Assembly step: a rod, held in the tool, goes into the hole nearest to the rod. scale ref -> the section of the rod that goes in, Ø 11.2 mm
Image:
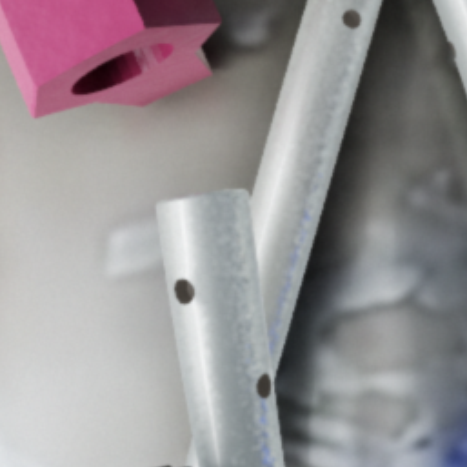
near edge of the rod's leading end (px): (202, 192)
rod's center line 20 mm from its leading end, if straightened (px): (266, 342)
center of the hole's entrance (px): (122, 69)

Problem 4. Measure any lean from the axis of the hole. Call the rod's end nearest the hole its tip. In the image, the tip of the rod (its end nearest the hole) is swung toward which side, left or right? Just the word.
right

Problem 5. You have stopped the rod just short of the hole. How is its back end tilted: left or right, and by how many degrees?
Left, 16°

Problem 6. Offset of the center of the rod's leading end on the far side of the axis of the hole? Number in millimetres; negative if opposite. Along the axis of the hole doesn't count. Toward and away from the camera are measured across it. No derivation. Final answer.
+0.3
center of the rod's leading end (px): (201, 195)
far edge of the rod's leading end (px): (201, 197)
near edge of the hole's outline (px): (115, 56)
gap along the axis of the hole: 18.1 mm
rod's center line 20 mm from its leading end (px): (224, 356)
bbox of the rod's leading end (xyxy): [155, 188, 248, 202]

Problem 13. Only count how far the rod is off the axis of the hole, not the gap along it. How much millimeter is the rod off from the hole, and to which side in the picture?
2.5 mm to the right

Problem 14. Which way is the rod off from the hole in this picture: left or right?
right
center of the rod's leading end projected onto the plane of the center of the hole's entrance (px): (142, 61)
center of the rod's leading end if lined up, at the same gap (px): (182, 203)
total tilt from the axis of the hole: 16 degrees
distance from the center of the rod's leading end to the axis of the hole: 2.5 mm
